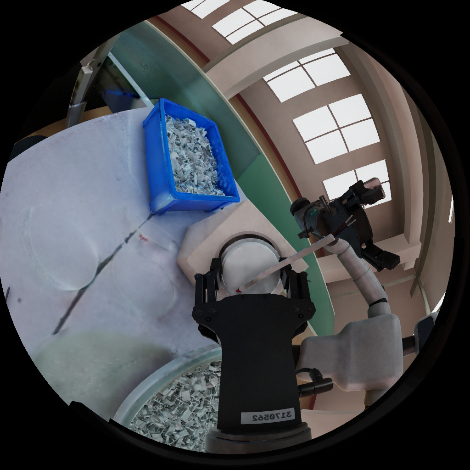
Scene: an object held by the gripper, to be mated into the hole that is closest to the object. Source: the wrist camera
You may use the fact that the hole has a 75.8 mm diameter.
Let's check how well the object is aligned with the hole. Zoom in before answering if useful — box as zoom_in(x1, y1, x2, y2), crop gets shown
zoom_in(140, 210, 360, 430)
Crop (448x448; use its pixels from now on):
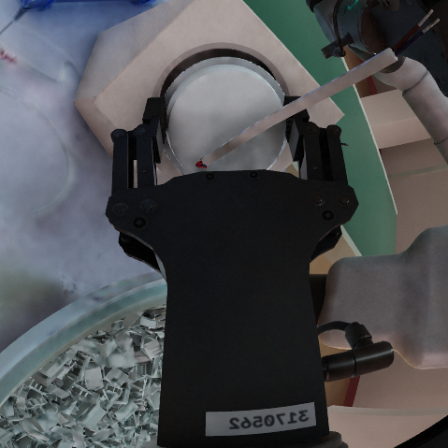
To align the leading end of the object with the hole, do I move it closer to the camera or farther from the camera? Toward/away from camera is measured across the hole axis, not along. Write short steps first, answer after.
Leading end at (224, 123), hole at (221, 113)
Gap along the axis ≈ 8.7 mm
Pushed straight in, it lands at (224, 118)
Its miss has a component of 5.2 px farther from the camera
Scale that way ≈ 1.64 px/mm
Offset = 5.2 / 1.64 = 3.2 mm
Answer: Closer
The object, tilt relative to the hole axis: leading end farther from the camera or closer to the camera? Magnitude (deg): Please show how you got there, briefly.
If it were straight, the object would be seen about 19° from end-on
It's seen about 9° from end-on
Its back end leans 19 - 9 = 10° closer to the camera, so its leading end points farther from the camera
Answer: Farther, 10°
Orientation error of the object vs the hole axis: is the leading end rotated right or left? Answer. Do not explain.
Left
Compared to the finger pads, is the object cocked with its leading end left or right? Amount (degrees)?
Left, 1°
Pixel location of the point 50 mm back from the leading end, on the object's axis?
(234, 140)
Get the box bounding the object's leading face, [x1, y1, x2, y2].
[158, 56, 289, 186]
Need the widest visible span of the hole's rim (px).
130 px
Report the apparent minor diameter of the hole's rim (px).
123 px
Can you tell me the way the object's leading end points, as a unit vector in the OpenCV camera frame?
[0.01, 0.08, 1.00]
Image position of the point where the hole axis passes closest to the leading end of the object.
(221, 118)
